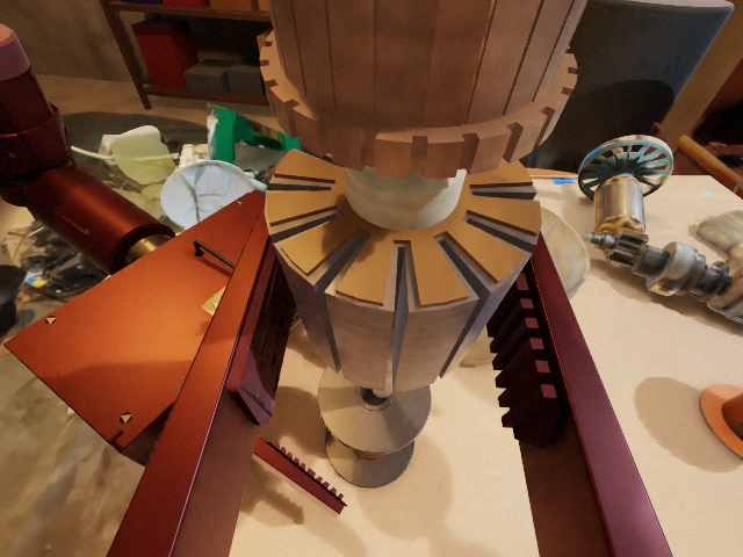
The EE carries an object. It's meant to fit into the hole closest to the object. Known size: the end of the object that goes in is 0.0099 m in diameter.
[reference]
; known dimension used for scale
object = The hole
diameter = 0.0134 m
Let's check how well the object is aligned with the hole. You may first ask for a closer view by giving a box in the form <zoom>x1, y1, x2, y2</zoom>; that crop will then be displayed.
<zoom>320, 340, 440, 460</zoom>
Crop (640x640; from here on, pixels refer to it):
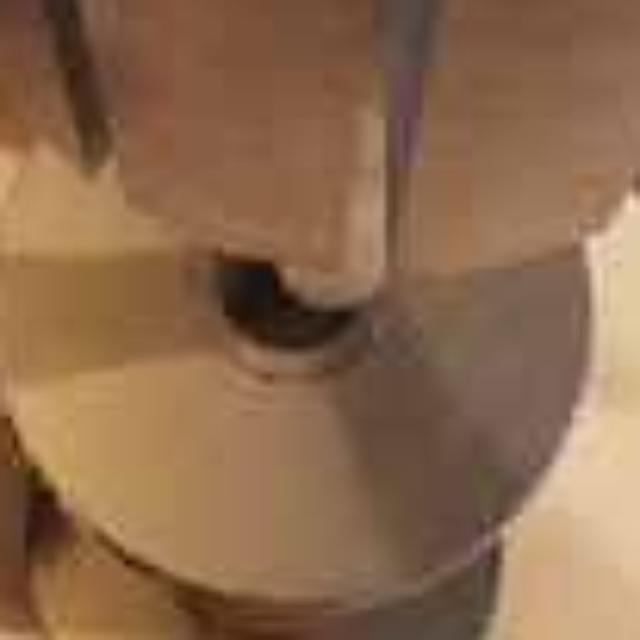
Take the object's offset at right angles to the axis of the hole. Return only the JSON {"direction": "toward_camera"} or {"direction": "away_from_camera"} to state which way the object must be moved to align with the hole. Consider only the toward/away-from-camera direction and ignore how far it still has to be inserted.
{"direction": "away_from_camera"}
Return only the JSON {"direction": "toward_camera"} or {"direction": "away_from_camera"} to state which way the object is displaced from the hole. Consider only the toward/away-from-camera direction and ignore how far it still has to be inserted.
{"direction": "toward_camera"}
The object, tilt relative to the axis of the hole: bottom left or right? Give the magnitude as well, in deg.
right, 1°
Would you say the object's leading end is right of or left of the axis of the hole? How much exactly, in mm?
right, 3.3 mm
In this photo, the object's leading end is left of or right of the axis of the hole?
right
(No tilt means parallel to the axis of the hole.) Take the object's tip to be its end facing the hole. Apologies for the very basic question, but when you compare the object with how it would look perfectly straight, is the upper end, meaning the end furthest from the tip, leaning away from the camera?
No
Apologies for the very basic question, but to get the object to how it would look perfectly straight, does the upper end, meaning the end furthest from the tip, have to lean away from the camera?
Yes
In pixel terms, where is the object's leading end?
(331, 253)
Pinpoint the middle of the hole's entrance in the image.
(291, 276)
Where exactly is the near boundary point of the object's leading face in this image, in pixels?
(324, 312)
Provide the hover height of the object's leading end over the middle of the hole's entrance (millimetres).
8.9 mm
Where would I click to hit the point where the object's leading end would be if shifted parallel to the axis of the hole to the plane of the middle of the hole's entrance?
(325, 298)
